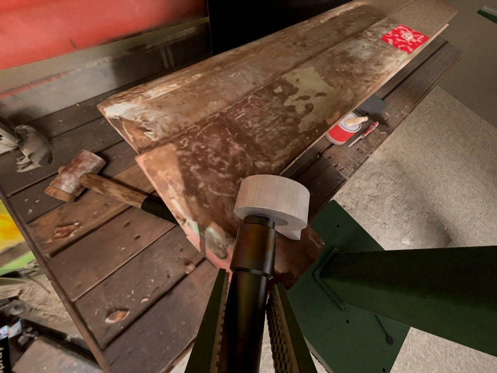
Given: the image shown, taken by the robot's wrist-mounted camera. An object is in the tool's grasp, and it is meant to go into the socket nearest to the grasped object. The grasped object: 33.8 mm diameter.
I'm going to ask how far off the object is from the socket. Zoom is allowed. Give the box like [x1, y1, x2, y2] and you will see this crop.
[90, 133, 330, 373]
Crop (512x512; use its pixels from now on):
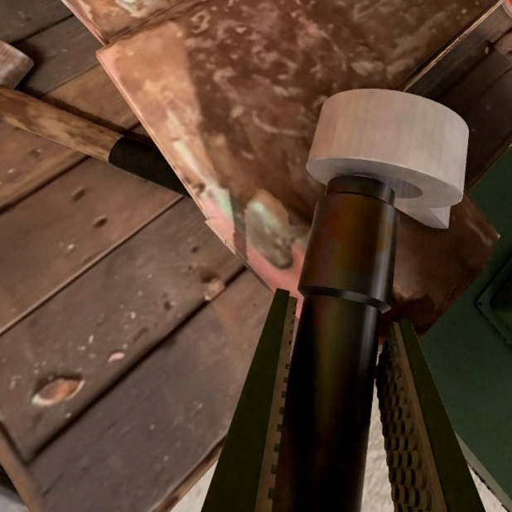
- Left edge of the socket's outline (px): (341, 177)
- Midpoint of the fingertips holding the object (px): (335, 338)
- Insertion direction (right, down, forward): [0.22, -0.89, 0.40]
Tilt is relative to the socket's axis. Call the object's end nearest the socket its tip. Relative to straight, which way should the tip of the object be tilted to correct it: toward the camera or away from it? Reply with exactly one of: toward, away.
toward
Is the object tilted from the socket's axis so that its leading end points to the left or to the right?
Left
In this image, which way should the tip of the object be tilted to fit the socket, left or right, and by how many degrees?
Right, 2.5 degrees
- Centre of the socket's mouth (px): (381, 186)
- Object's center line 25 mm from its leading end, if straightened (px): (349, 247)
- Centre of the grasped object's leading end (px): (361, 186)
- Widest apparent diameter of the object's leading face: 64 px
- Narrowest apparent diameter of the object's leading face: 27 px
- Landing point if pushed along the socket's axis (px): (362, 181)
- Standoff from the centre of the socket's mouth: 2.2 mm
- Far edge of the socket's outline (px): (378, 195)
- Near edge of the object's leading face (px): (363, 172)
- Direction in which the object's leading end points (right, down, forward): [0.18, -0.80, 0.57]
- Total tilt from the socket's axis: 11.0°
